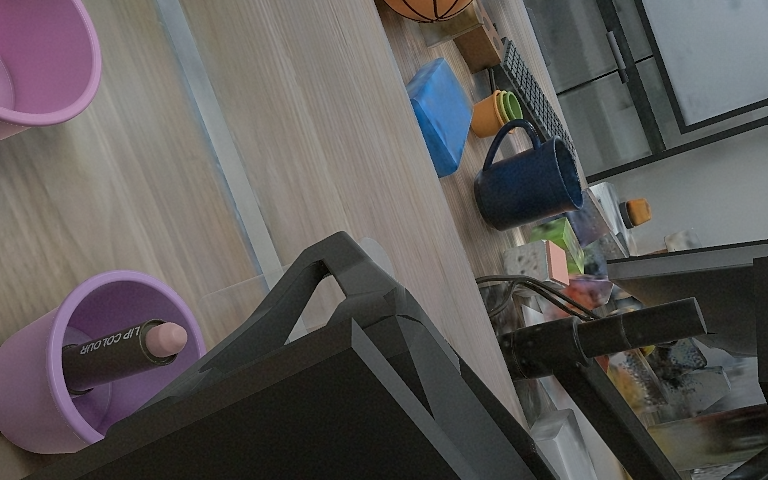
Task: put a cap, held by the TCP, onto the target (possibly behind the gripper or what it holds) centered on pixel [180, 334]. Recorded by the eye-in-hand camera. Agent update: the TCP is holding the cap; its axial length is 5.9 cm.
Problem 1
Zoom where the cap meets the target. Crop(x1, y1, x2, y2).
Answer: crop(160, 270, 270, 380)
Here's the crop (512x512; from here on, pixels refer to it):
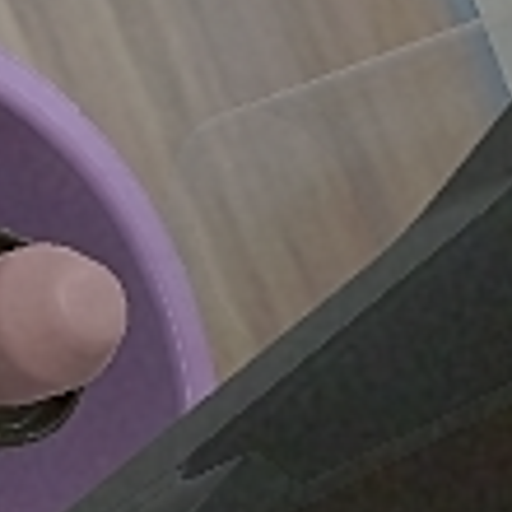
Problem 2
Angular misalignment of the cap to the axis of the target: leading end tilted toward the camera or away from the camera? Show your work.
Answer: If it were straight, the cap would be seen about 46° from end-on
It's seen about 49° from end-on
Its back end leans 49 - 46 = 3° away from the camera, so its leading end points toward the camera
Answer: Toward
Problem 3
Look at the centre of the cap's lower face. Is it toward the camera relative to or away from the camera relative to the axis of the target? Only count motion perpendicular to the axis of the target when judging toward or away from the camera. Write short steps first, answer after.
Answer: Leading end at (276, 250), target at (97, 301)
Gap along the axis ≈ 12.5 mm
Pushed straight on, it lands at (146, 291)
Its miss has a component of 50.0 px away from the camera
Scale that way ≈ 11.16 px/mm
Offset = 50.0 / 11.16 = 4.5 mm
Answer: Away
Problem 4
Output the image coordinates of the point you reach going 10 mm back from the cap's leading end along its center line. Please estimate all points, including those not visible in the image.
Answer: (388, 212)
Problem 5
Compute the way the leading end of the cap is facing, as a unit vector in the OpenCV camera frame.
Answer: [-0.84, 0.30, 0.45]
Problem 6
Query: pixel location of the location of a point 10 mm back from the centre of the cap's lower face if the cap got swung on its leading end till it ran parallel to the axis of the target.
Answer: (385, 215)
